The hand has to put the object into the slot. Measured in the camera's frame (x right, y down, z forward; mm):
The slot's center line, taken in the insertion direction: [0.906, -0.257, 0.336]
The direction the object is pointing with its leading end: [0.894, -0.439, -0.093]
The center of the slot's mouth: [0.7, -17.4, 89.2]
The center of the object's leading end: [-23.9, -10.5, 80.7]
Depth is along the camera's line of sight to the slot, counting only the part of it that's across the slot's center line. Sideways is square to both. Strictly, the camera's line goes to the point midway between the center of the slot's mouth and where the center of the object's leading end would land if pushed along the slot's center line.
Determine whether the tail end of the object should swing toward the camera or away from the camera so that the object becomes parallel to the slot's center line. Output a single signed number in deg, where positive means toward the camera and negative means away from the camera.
22.8
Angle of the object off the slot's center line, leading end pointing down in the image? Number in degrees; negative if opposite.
-14.9
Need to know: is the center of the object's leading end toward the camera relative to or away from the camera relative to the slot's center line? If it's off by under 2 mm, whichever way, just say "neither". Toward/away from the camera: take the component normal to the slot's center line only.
neither
